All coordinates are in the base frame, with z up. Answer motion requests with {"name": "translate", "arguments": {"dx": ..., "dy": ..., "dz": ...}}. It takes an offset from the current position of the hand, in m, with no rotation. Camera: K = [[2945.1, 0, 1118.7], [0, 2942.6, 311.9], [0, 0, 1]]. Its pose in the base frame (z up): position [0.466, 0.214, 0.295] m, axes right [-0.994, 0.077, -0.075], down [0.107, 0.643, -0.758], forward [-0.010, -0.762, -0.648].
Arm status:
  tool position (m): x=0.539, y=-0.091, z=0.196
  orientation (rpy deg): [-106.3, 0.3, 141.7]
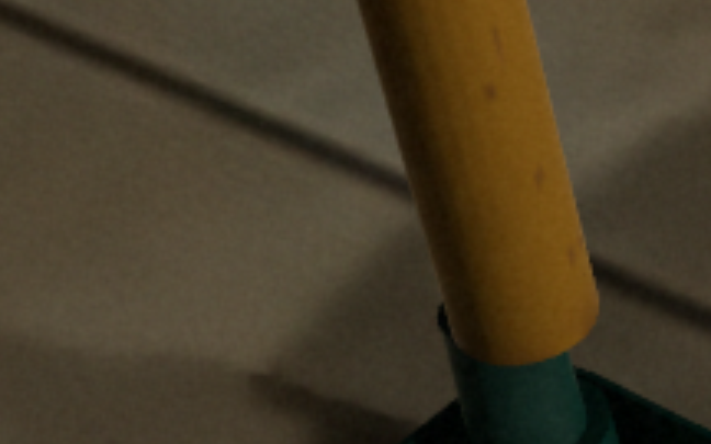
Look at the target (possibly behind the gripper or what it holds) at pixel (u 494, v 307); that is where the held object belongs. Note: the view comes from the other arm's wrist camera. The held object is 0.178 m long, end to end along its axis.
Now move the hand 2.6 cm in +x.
{"name": "translate", "arguments": {"dx": 0.026, "dy": 0.000, "dz": 0.000}}
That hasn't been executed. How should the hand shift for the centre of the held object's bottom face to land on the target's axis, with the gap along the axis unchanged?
{"name": "translate", "arguments": {"dx": 0.005, "dy": -0.006, "dz": 0.000}}
